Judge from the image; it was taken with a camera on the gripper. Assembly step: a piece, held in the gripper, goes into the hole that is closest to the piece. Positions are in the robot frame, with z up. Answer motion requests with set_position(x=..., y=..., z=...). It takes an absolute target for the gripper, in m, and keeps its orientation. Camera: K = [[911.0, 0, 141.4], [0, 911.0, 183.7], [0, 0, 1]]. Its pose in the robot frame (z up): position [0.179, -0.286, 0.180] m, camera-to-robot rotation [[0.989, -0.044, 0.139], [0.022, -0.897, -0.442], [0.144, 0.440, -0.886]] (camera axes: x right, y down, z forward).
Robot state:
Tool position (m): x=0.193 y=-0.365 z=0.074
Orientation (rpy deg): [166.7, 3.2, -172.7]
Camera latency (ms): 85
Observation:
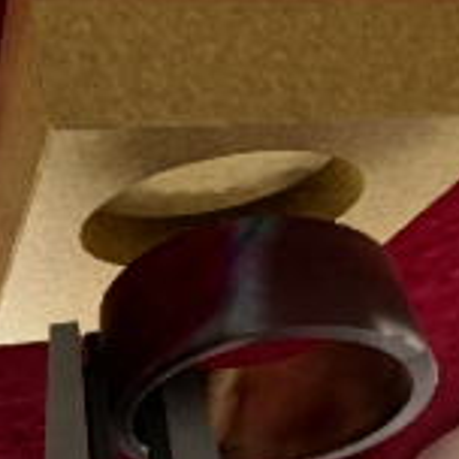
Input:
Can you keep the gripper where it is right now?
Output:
set_position(x=0.193, y=-0.365, z=0.074)
